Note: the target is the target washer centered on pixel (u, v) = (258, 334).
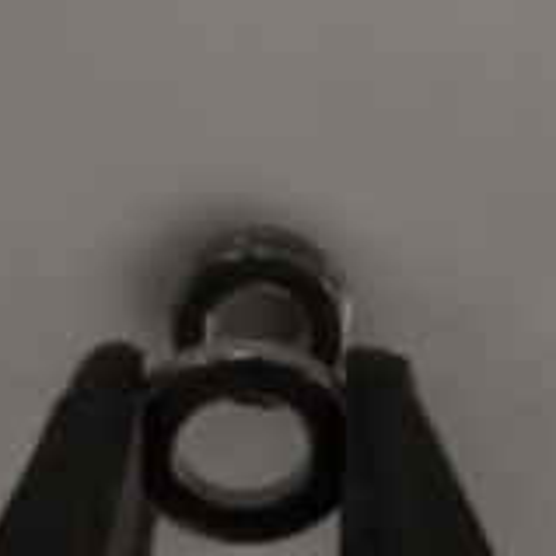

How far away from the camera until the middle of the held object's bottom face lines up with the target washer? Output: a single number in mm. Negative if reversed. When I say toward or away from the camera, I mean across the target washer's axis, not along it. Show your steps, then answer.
Leading end at [242, 435], target washer at [258, 334]
Gap along the axis ≈ 29.6 mm
Pushed straight on, it lands at [265, 242]
Its miss has a component of 91.5 px nearer to the camera
Scale that way ≈ 8.29 px/mm
Offset = 91.5 / 8.29 = 11.0 mm
=> 11.0

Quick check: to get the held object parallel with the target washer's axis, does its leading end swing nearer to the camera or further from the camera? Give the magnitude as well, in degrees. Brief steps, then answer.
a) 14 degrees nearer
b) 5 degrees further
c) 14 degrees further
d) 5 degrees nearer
Leading end at [242, 435]
10 mm back along its center line: [241, 542]
If it were straight, that would be at [231, 531]
The difference has a component of 10.8 px further from the camera
At about 11.55 px/mm, that's 10.8 / 11.55 = 0.9 mm
Its tail end leans asin(0.9 / 10) = 5° that way, so its leading end points nearer to the camera
=> b

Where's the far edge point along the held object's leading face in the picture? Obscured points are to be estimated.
[231, 527]

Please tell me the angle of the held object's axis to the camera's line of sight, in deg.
45

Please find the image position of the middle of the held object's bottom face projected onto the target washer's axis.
[233, 549]
